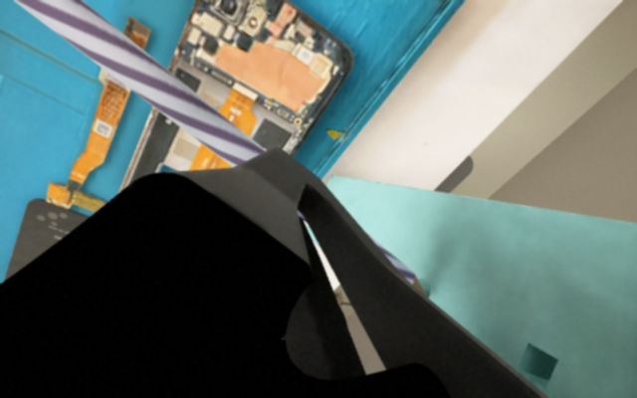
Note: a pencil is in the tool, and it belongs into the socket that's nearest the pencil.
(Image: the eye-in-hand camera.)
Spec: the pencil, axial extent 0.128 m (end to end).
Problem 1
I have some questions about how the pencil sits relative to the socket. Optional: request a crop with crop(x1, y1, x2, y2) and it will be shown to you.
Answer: crop(380, 260, 480, 360)
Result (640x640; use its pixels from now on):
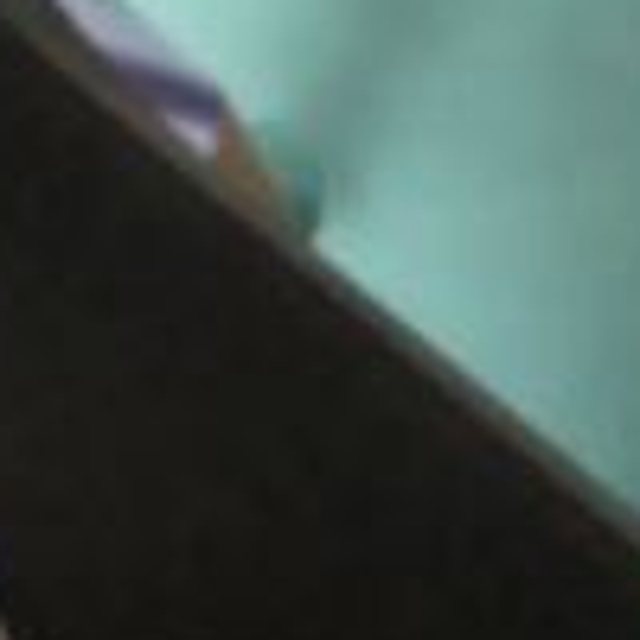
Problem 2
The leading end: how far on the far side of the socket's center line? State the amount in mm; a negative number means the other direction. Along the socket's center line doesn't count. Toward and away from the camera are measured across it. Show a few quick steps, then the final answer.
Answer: Leading end at (268, 226), socket at (251, 206)
Gap along the axis ≈ 2.9 mm
Pushed straight in, it lands at (312, 245)
Its miss has a component of 70.7 px closer to the camera
Scale that way ≈ 15.9 px/mm
Offset = 70.7 / 15.9 = 4.4 mm
=> -4.4
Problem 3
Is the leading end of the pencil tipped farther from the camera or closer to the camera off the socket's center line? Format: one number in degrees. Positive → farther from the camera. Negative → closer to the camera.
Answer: +2
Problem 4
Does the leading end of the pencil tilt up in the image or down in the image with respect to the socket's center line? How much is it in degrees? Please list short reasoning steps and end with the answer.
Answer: Leading end at (268, 226)
10 mm back along its center line: (133, 121)
If it were straight, that would be at (109, 160)
The difference has a component of 45.4 px up in the image
At about 22.48 px/mm, that's 45.4 / 22.48 = 2.0 mm
Its rear end leans asin(2.0 / 10) = 12° that way, so its leading end points down in the image
=> 12 deg down
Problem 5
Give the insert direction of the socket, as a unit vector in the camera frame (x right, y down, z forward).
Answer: [0.83, 0.41, 0.38]
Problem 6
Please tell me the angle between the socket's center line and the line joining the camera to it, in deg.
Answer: 46
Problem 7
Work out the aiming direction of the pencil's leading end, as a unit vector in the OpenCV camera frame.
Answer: [0.72, 0.59, 0.37]
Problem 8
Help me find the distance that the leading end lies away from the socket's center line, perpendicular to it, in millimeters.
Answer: 4.5
